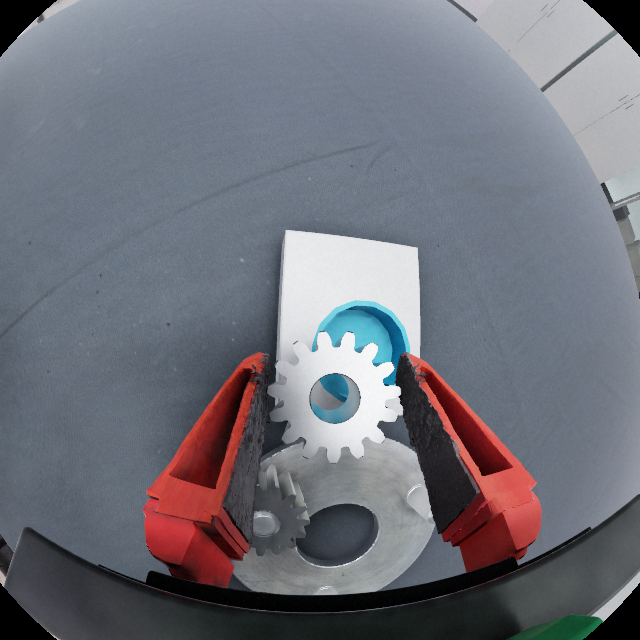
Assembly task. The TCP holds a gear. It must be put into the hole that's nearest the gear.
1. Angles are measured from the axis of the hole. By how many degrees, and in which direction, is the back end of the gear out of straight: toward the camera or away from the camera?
11°, toward the camera
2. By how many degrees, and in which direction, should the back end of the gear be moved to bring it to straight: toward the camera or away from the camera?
11°, away from the camera
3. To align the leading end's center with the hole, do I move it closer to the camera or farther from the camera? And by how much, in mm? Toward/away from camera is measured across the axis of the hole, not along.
Farther, 17.4 mm
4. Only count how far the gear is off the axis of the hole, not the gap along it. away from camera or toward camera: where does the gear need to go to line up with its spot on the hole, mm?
away from camera, 17.4 mm
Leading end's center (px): (329, 391)
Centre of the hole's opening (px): (364, 352)
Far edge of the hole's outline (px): (404, 363)
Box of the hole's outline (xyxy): [317, 305, 405, 399]
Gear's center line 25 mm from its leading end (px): (335, 398)
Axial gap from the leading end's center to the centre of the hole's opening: 18.1 mm
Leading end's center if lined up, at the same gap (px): (380, 353)
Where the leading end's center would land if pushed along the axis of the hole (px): (319, 385)
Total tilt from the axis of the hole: 11 degrees
